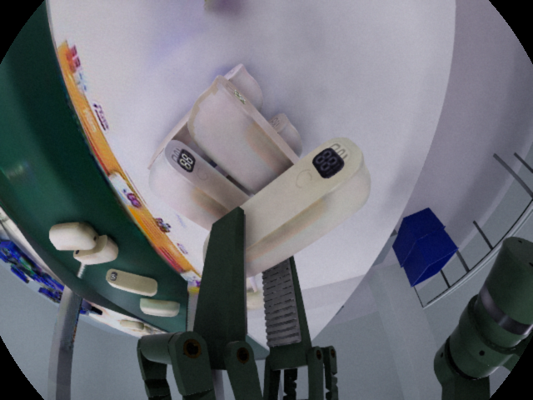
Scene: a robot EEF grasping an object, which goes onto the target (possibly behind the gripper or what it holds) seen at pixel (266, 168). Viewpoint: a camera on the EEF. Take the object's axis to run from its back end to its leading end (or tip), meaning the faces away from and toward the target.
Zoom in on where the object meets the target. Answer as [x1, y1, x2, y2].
[180, 50, 410, 280]
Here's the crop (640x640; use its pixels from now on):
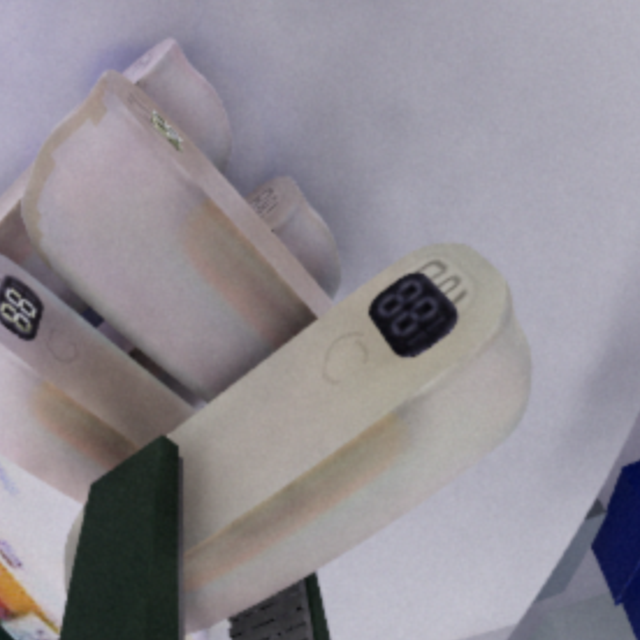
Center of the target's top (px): (242, 329)
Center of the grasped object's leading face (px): (270, 416)
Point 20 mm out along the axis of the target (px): (255, 390)
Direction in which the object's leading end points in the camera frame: [-0.19, -0.65, 0.74]
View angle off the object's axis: 43°
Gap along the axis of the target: 7.3 mm
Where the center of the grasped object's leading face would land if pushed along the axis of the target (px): (265, 395)
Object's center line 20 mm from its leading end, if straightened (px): (286, 483)
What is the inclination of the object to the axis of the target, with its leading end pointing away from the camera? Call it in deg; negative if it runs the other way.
+1
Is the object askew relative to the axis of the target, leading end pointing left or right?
Left
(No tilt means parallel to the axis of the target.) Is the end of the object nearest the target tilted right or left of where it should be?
left
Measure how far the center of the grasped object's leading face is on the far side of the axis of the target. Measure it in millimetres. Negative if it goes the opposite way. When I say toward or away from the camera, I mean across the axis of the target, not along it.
+20.2
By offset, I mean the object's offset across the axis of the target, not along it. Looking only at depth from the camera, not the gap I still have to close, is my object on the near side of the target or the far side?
It's on the far side.
